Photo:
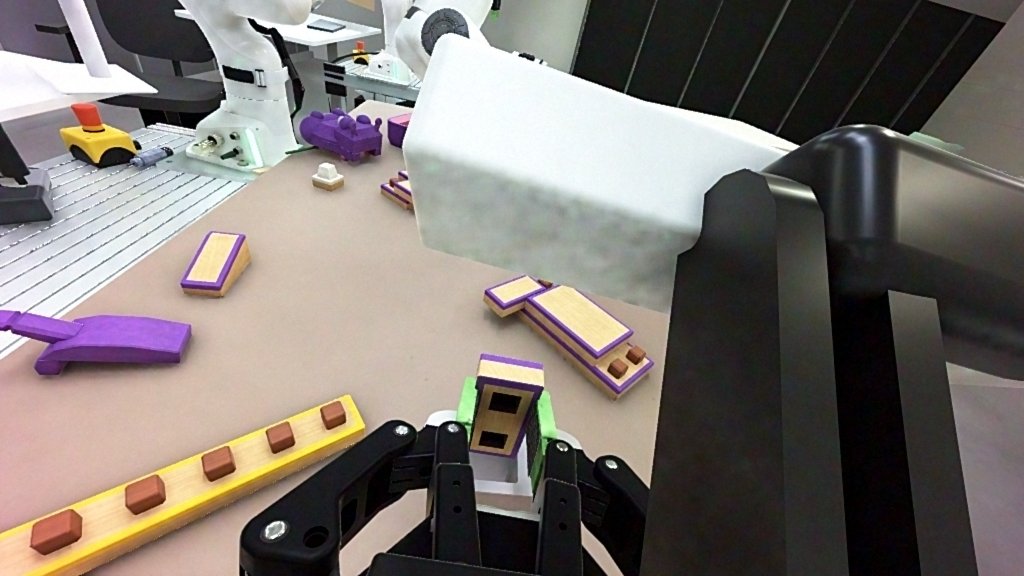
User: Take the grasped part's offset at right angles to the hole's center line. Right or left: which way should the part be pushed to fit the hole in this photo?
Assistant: It should be pushed to the right.
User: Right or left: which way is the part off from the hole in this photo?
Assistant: It's off to the left.
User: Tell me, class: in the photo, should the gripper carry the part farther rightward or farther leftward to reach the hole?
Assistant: It should carry it farther rightward.
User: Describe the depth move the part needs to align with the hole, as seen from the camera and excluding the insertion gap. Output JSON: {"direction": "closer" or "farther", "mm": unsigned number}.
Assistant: {"direction": "closer", "mm": 5}
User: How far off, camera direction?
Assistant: 5 mm too far from the camera.
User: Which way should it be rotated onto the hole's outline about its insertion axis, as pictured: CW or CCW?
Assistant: CCW
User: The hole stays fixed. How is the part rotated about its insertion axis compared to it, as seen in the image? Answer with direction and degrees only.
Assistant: clockwise 3 degrees
